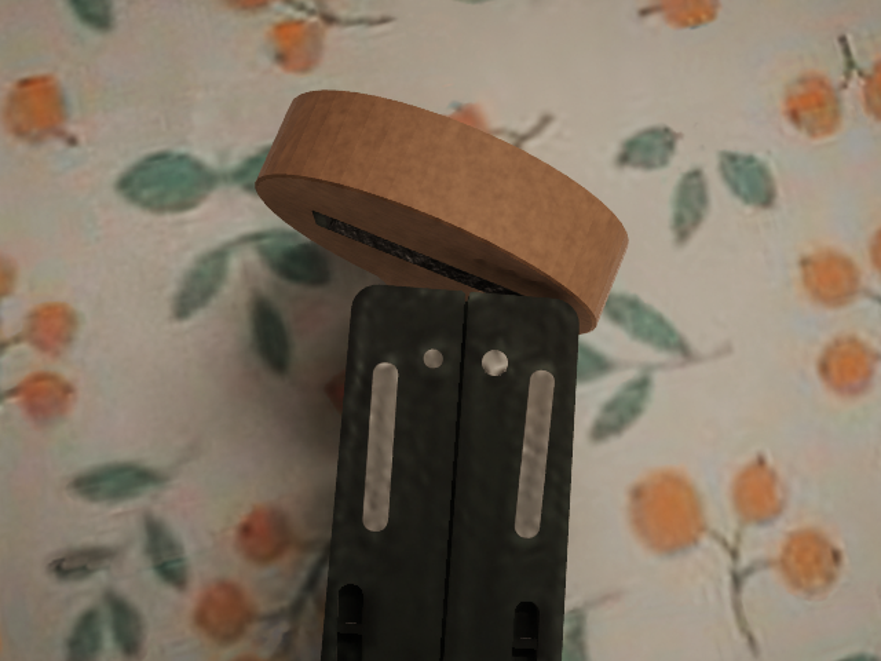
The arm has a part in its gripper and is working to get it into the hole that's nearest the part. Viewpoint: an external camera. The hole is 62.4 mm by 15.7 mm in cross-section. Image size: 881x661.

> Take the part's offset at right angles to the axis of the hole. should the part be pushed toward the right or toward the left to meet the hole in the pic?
toward the left
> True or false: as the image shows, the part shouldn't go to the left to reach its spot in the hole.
False
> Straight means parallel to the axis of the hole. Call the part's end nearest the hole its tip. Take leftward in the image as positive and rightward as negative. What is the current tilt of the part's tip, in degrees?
18°
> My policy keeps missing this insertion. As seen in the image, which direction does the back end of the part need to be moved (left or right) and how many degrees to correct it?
Left, 18 degrees
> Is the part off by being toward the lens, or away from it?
Toward the lens, 28.8 mm.
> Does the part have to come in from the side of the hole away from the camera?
No
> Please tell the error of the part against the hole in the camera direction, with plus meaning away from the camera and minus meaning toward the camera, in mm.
-28.8 mm
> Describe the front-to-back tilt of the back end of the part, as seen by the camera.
Leaning toward the camera
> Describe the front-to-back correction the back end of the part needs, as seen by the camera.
Leaning away from the camera
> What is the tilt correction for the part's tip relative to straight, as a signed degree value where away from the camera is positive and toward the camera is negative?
-3°
